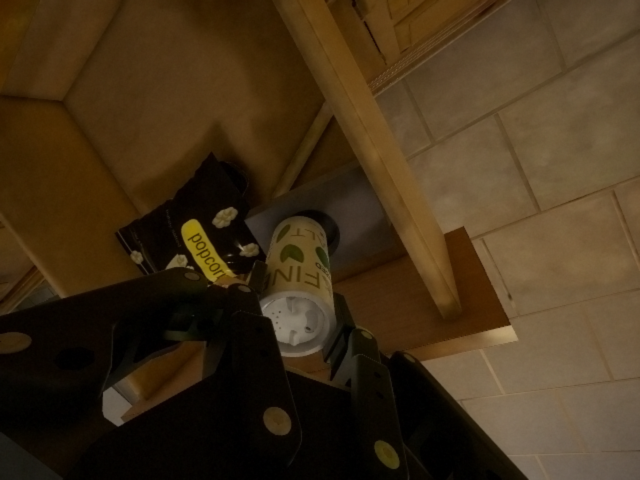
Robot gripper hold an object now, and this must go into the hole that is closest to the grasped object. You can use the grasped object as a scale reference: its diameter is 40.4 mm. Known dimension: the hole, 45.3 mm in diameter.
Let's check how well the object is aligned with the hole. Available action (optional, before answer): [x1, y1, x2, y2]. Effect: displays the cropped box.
[190, 180, 380, 370]
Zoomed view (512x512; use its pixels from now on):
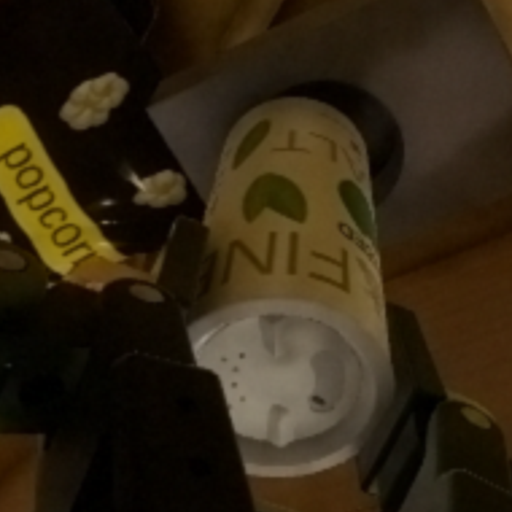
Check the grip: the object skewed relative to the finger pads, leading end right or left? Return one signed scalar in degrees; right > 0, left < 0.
-1
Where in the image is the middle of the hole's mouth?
(324, 156)
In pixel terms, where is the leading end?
(295, 161)
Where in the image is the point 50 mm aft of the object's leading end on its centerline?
(287, 260)
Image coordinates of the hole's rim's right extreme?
(404, 156)
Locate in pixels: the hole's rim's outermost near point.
(325, 80)
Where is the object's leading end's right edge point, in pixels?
(366, 162)
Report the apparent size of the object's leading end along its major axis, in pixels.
142 px
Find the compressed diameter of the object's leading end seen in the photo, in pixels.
126 px
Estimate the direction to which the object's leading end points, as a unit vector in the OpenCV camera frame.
[-0.03, -0.44, 0.90]
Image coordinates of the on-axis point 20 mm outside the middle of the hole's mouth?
(325, 188)
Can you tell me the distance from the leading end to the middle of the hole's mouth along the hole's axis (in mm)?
1.0 mm
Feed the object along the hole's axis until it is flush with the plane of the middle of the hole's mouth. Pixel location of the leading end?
(295, 160)
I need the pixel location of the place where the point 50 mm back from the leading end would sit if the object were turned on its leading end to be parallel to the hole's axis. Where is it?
(291, 258)
